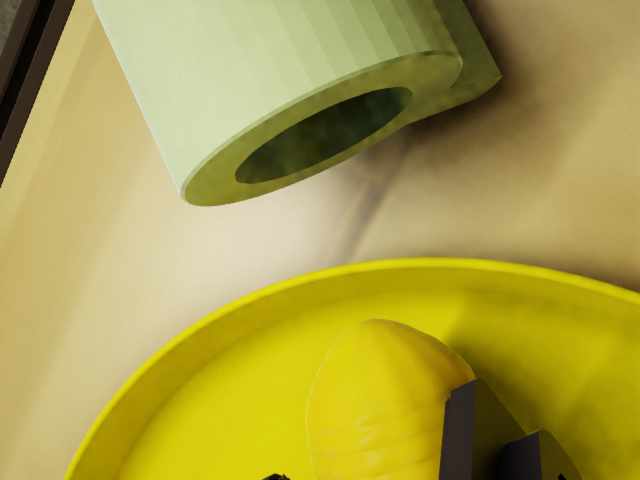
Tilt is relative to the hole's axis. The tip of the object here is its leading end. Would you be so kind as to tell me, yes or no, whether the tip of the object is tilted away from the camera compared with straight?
No

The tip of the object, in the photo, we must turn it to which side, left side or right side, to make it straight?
left

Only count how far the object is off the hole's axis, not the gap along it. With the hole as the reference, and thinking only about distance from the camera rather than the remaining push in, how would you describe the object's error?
Further from the camera than the target

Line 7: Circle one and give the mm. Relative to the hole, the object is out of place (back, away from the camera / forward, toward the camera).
Back, away from the camera, 7.0 mm

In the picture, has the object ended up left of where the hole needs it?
Yes

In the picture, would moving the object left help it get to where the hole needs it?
No

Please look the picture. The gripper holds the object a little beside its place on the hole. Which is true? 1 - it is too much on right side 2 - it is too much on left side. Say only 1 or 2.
2
